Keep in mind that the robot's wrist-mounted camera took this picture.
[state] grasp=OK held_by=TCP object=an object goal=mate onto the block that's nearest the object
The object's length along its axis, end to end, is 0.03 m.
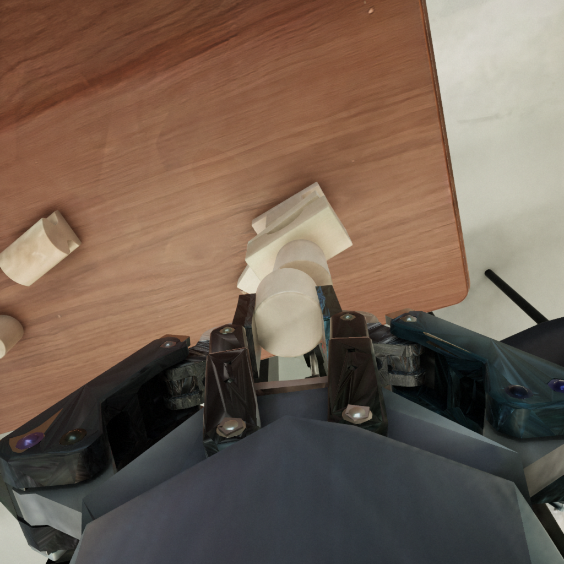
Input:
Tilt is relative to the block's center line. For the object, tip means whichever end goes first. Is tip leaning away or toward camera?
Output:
away
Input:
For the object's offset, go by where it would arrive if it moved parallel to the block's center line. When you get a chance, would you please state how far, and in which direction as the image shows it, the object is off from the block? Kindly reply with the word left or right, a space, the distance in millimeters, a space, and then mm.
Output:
left 6.8 mm
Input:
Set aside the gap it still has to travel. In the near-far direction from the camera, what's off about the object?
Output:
It's too near the camera.
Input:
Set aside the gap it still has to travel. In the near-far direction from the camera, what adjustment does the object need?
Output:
Move it farther from the camera.
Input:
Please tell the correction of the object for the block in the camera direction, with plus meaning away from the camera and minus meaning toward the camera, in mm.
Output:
+3.4 mm
